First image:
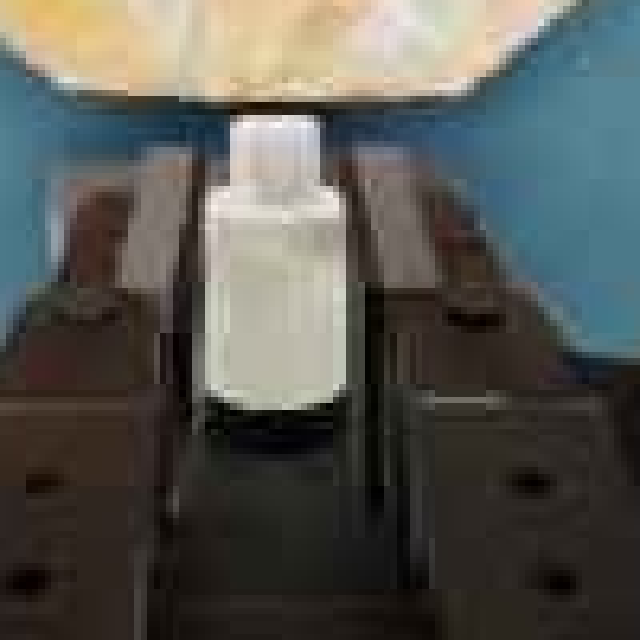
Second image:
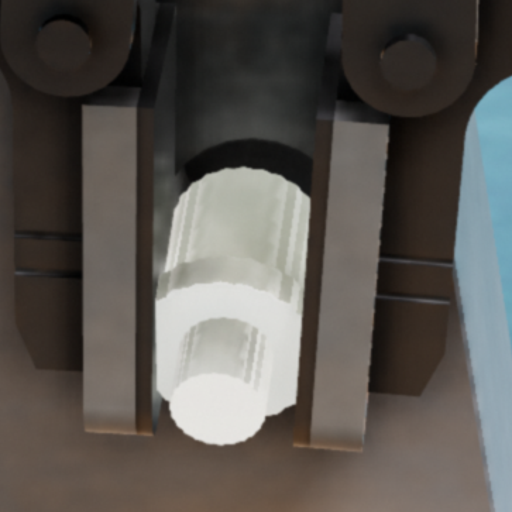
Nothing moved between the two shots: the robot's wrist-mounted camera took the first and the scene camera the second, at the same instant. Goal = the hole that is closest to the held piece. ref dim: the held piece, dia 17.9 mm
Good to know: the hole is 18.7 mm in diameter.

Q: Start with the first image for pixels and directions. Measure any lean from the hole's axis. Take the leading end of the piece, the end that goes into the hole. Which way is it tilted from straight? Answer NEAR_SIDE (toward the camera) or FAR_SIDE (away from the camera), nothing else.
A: NEAR_SIDE
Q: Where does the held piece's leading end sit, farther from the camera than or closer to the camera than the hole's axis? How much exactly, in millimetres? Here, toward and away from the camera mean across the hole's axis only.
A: closer, 2.0 mm
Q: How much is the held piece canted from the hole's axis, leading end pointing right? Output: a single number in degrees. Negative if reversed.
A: 1
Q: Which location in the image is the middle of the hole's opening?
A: (269, 405)
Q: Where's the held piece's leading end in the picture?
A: (274, 386)
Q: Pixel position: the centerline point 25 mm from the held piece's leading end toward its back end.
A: (276, 150)
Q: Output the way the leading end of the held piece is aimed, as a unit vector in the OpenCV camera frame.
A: [-0.01, 1.00, 0.06]
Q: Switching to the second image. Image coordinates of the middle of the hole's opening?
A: (255, 223)
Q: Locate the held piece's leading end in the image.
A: (248, 221)
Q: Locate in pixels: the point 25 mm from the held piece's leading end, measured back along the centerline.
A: (220, 388)
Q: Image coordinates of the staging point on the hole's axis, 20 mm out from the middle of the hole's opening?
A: (233, 315)
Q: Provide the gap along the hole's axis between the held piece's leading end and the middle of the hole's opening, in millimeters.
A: 3.7 mm
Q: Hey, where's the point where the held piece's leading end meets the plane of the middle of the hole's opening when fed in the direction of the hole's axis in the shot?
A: (251, 205)
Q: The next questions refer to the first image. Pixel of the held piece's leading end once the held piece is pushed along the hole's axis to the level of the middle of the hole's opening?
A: (273, 417)
